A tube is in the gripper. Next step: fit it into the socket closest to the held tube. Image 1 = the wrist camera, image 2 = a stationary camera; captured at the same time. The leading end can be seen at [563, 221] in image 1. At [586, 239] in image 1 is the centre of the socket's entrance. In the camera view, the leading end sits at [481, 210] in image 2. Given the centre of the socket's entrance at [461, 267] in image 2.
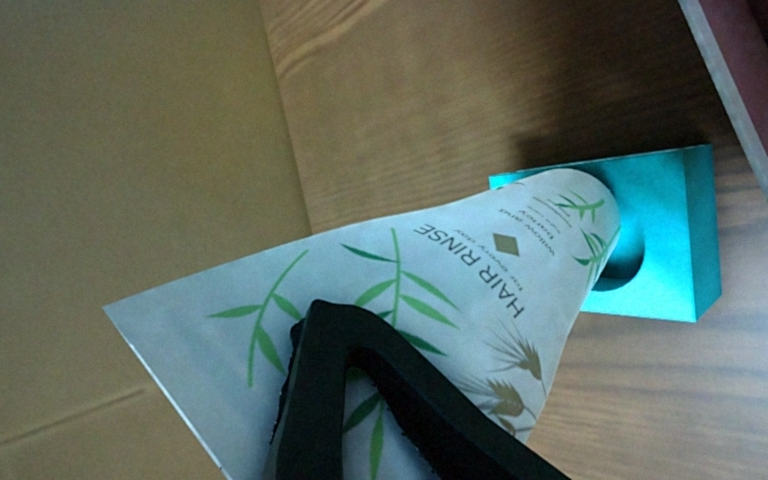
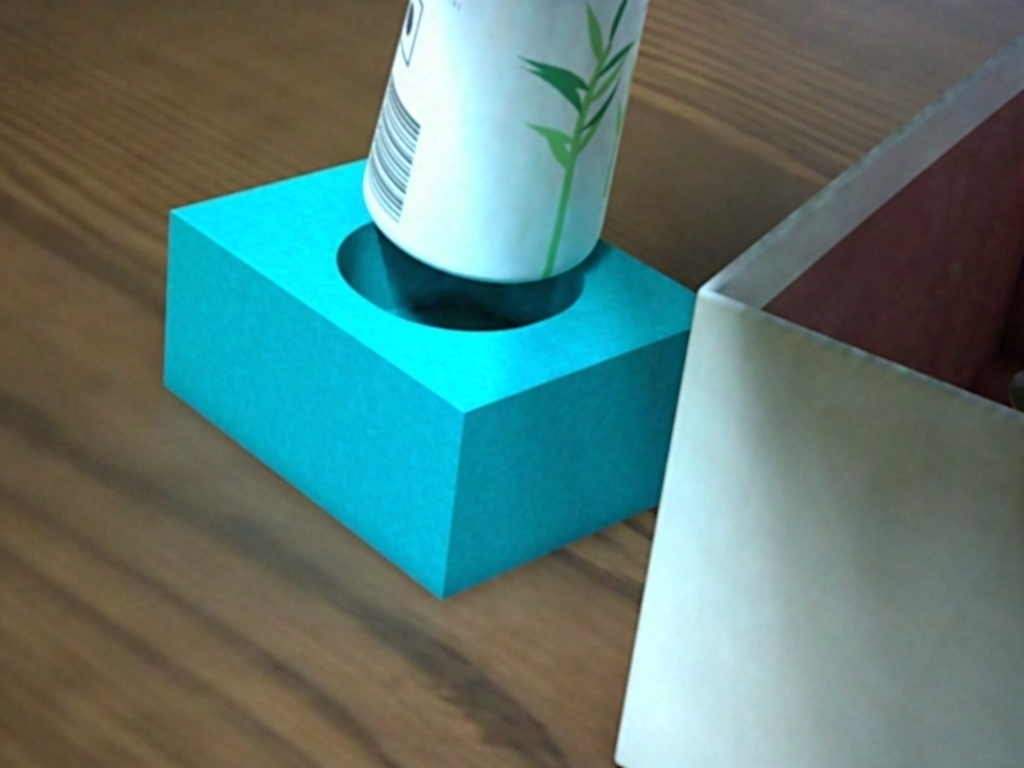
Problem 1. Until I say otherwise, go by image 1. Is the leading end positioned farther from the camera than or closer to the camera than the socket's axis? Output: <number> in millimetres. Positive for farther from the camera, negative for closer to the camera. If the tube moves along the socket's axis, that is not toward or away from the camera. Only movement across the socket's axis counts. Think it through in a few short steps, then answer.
Image 1: leading end at [563, 221], socket at [586, 239]
Image 2: leading end at [481, 210], socket at [461, 267]
Let g be the gap along the axis, d the offset away from image 1's camera, and s the offset downward in image 1
s ≈ -11.4 mm
In image 1 it looks 5.3 mm out along the axis: 0.46 g + 0.89 d + 0.05 s = 5.3
In image 2 it looks 11.9 mm out along the axis: 0.89 g + 0.21 d - 0.41 s = 11.9
Solving: g = 7.5 mm, d = 2.7 mm
Answer: 2.7
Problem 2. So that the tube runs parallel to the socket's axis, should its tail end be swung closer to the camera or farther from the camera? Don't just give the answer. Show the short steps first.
If it were straight, the tube would be seen about 29° from end-on
It's seen about 20° from end-on
Its tail end leans 29 - 20 = 9° closer to the camera, so its leading end points farther from the camera
Answer: Farther
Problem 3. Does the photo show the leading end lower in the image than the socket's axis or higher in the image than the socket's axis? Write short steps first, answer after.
Leading end at [563, 221], socket at [586, 239]
Gap along the axis ≈ 7.5 mm
Pushed straight in, it lands at [571, 218]
Its miss has a component of 24.6 px up in the image
Scale that way ≈ 2.15 px/mm
Offset = 24.6 / 2.15 = 11.4 mm
Answer: Higher
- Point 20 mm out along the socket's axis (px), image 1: [565, 247]
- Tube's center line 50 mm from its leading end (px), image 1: [525, 249]
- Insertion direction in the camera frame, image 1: [0.73, -0.19, 0.65]
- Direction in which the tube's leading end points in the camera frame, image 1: [0.59, -0.24, 0.77]
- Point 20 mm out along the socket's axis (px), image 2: [471, 176]
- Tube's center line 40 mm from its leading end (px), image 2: [520, 42]
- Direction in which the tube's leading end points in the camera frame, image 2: [-0.19, 0.74, 0.64]
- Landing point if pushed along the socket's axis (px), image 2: [477, 243]
